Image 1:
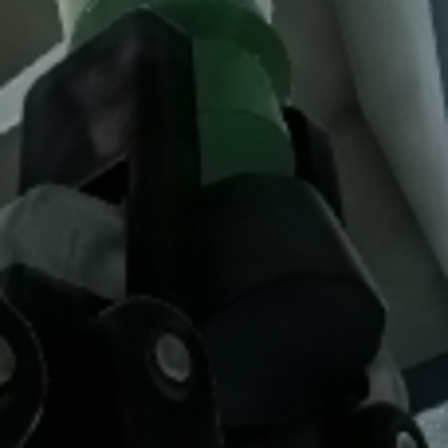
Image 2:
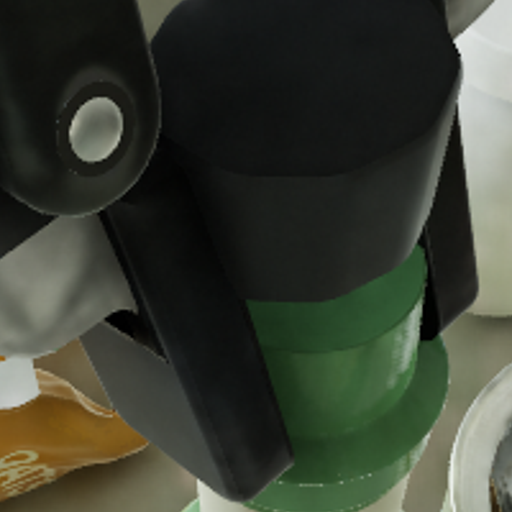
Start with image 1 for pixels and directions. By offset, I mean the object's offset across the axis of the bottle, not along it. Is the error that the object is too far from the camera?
Yes

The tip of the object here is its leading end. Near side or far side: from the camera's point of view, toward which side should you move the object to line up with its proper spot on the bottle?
Near side

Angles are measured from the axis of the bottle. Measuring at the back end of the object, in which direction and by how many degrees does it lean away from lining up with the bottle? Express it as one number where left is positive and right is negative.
-4°

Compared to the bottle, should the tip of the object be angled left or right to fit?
Right.

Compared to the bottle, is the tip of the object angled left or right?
Left.
